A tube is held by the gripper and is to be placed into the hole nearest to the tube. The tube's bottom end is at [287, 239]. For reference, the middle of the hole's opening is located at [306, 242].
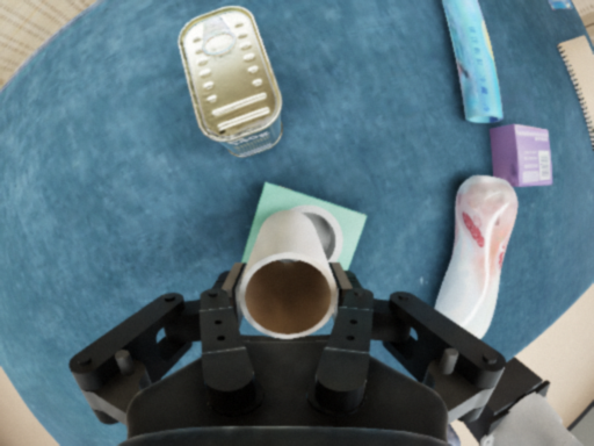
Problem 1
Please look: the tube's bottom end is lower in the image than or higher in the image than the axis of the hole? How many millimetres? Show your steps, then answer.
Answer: Leading end at [287, 239], hole at [306, 242]
Gap along the axis ≈ 6.2 mm
Pushed straight in, it lands at [287, 237]
Its miss has a component of 5.0 px up in the image
Scale that way ≈ 1.21 px/mm
Offset = 5.0 / 1.21 = 4.1 mm
=> Higher, 4.1 mm

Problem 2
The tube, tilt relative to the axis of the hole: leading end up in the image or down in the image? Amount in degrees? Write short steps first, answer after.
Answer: Leading end at [287, 239]
50 mm back along its center line: [287, 262]
If it were straight, that would be at [289, 255]
The difference has a component of 7.0 px down in the image
At about 1.57 px/mm, that's 7.0 / 1.57 = 4.5 mm
Its back end leans asin(4.5 / 50) = 5° that way, so its leading end points up in the image
=> Up, 5°

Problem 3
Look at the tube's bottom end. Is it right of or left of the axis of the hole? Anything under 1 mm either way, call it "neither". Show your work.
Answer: Leading end at [287, 239], hole at [306, 242]
Gap along the axis ≈ 6.2 mm
Pushed straight in, it lands at [287, 237]
Its miss has a component of 19.1 px left
Scale that way ≈ 1.23 px/mm
Offset = 19.1 / 1.23 = 15.5 mm
=> Left

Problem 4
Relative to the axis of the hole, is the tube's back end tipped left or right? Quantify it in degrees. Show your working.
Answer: Leading end at [287, 239]
50 mm back along its center line: [287, 262]
If it were straight, that would be at [289, 255]
The difference has a component of 2.0 px left
At about 1.63 px/mm, that's 2.0 / 1.63 = 1.2 mm
Its back end leans asin(1.2 / 50) = 1° that way, so its leading end points right
=> Left, 1°

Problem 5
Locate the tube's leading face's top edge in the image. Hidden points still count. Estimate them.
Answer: [287, 210]

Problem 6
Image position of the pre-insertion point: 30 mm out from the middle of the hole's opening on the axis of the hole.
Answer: [310, 251]

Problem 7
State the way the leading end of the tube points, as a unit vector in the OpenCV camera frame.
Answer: [-0.03, -0.23, 0.97]
